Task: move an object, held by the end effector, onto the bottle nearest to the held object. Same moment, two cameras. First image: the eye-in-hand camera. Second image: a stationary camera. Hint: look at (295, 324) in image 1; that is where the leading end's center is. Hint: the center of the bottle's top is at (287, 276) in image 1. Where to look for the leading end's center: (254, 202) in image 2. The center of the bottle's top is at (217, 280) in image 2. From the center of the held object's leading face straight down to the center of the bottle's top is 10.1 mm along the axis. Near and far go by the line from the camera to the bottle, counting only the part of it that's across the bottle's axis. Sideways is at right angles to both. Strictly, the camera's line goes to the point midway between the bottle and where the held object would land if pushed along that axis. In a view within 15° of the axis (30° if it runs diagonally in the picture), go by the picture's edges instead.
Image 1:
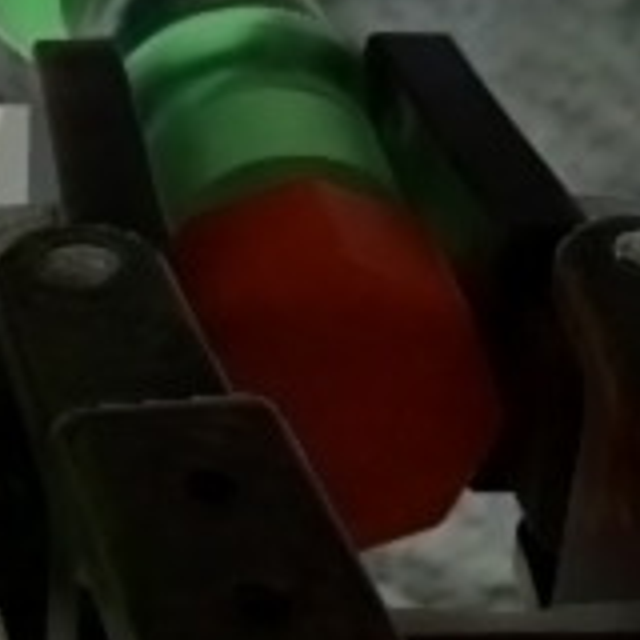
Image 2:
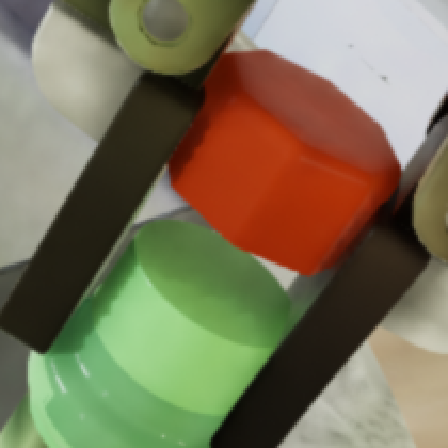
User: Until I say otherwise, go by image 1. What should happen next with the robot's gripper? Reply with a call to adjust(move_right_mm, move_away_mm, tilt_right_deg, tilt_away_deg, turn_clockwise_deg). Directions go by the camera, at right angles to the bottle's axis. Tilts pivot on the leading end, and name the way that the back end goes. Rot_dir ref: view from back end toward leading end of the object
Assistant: adjust(0.7, 2.4, 0, 0, 0)
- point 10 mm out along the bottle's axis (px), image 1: (313, 345)
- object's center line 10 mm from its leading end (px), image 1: (325, 400)
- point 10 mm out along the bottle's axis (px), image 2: (261, 216)
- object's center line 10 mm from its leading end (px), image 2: (300, 134)
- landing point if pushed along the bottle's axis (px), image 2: (210, 266)
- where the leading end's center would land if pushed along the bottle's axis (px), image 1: (270, 255)
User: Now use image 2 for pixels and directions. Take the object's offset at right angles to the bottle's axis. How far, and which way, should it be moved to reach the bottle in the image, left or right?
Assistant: 2 mm right
